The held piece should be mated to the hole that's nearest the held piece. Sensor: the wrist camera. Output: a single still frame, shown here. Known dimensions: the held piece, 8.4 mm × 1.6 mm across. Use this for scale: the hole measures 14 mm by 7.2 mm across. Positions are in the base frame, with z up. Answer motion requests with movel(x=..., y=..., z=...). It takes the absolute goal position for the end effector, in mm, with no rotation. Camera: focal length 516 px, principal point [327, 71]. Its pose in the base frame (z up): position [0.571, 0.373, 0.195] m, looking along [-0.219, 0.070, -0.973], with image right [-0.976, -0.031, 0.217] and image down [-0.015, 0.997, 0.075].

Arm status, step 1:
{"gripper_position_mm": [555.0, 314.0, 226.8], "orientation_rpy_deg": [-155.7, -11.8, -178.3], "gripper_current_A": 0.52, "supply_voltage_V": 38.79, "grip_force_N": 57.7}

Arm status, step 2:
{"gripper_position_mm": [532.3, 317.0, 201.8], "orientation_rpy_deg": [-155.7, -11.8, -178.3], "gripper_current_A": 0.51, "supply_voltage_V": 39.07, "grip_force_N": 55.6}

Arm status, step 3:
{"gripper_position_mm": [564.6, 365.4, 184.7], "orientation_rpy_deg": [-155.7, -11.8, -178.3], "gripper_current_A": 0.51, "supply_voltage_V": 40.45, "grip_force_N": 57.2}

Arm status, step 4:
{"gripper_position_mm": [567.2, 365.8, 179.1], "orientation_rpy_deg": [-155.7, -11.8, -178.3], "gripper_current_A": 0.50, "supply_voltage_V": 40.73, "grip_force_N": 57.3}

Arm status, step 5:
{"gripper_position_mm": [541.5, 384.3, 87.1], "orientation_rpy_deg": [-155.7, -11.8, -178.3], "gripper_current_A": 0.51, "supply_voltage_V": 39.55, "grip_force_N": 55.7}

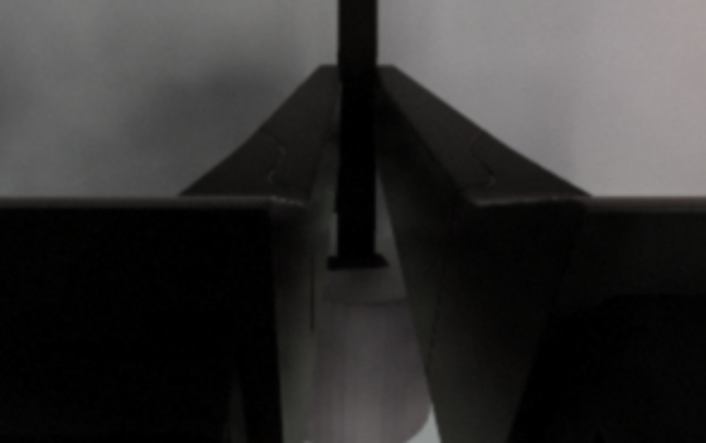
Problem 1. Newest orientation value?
[-155.7, -11.8, -178.3]
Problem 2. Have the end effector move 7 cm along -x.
movel(x=471.5, y=384.3, z=87.1)
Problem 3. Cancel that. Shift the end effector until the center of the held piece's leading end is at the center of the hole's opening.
movel(x=541.6, y=385.1, z=87.0)
